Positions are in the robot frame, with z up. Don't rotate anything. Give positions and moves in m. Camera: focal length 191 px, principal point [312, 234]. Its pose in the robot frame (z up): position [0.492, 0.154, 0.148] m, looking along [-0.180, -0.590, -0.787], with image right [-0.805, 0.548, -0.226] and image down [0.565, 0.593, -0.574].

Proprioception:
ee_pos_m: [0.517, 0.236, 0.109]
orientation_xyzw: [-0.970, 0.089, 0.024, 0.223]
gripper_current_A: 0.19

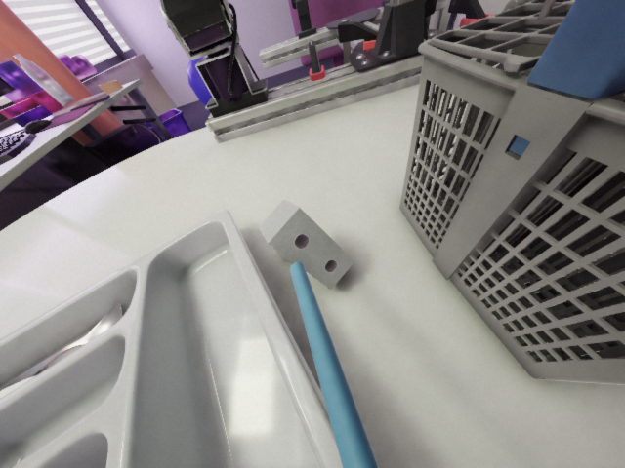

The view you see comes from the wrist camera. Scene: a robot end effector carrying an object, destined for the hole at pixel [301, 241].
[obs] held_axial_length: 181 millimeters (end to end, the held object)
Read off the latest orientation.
[-0.970, 0.089, 0.024, 0.223]
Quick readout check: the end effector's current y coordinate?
0.236
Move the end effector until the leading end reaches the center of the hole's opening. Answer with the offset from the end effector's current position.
[-0.012, -0.015, -0.003]
